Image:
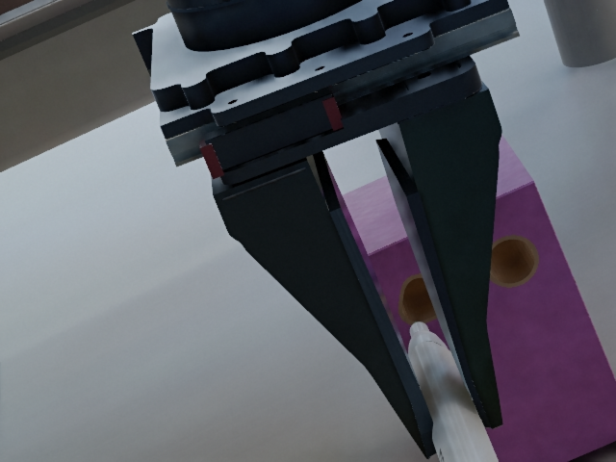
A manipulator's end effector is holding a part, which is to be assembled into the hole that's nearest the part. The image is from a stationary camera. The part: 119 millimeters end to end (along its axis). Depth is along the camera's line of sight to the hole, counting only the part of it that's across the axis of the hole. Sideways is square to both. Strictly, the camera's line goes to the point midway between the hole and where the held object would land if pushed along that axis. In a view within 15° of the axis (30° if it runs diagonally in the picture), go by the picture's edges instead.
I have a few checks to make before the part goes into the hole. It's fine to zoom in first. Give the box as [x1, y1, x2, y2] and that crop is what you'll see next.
[330, 280, 510, 460]
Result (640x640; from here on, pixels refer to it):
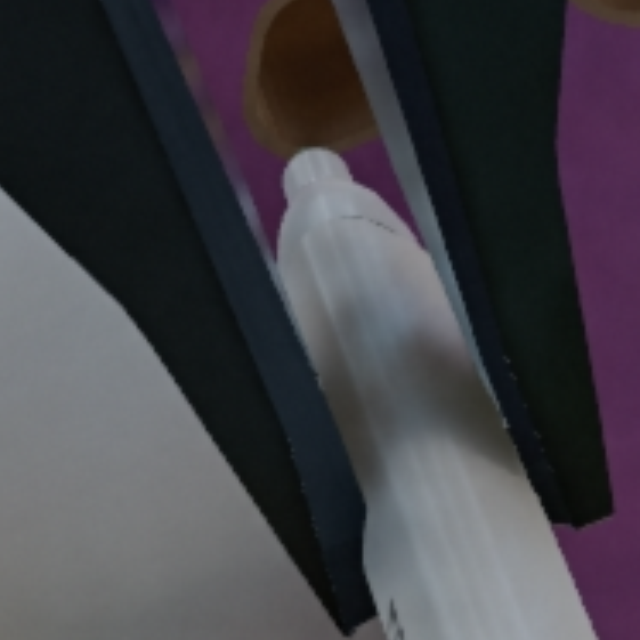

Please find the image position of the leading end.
x=305, y=152

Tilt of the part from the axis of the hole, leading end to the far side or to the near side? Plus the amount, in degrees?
0 deg

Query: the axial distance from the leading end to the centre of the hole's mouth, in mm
13.7 mm

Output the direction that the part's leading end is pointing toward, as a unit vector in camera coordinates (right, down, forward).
[-0.09, -0.35, 0.93]

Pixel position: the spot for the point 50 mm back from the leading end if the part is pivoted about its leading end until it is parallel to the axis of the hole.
x=417, y=454

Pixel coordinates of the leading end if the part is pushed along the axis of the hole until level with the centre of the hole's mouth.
x=279, y=81

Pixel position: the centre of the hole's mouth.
x=331, y=71

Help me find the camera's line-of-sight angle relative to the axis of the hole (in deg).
25 deg

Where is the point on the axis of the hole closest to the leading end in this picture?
x=359, y=142

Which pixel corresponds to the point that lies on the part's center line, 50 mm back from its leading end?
x=418, y=451
